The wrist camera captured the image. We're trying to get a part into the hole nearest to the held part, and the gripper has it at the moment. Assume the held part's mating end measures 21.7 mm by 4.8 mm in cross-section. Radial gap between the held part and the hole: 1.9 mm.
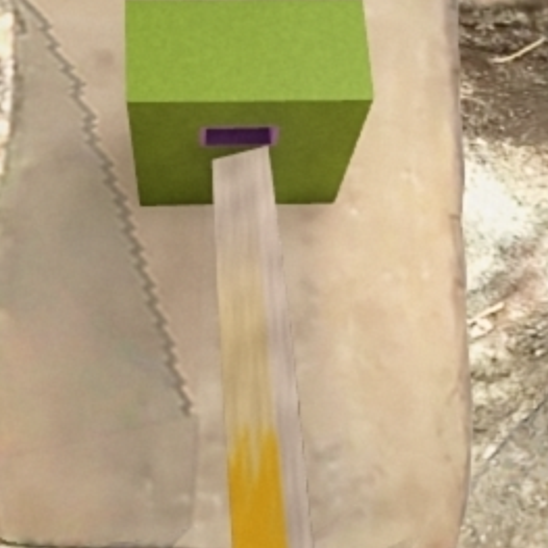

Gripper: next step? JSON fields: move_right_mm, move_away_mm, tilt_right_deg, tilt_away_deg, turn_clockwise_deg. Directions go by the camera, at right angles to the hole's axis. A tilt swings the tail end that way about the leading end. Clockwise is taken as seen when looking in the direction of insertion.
{"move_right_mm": -0.1, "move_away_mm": 2.6, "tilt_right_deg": -1, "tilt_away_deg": 10, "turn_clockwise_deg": 16}
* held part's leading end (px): (240,157)
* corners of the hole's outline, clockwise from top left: (205,128), (274,127), (270,144), (205,145)
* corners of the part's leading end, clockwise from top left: (211,159), (267,145), (269,156), (214,169)
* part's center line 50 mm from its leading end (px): (249,266)
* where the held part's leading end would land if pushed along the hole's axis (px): (239,131)
